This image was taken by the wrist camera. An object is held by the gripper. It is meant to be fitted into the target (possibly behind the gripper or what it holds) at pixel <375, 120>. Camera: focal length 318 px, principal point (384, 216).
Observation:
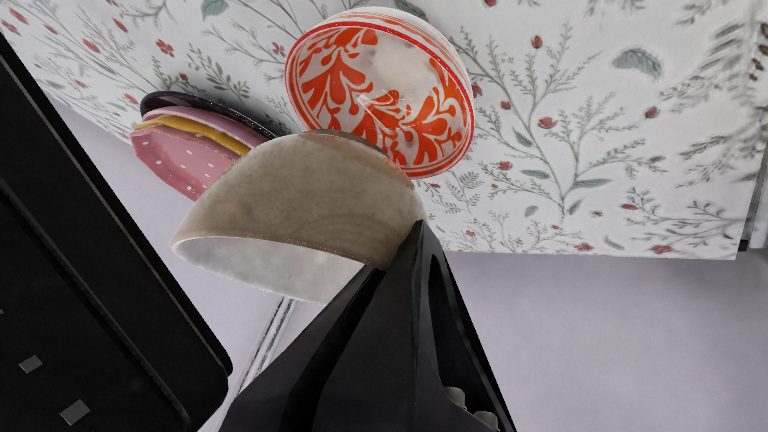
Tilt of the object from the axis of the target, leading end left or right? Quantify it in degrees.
9 deg left

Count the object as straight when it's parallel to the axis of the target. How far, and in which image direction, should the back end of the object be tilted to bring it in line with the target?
9° to the left

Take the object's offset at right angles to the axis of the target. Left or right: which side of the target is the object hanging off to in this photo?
left

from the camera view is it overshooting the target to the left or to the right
to the left
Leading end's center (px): (342, 165)
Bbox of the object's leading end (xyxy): [286, 128, 396, 193]
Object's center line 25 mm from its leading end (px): (331, 206)
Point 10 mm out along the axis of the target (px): (370, 133)
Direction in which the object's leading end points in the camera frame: [0.16, -0.90, 0.41]
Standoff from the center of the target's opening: 0.0362 m
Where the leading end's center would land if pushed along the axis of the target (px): (365, 117)
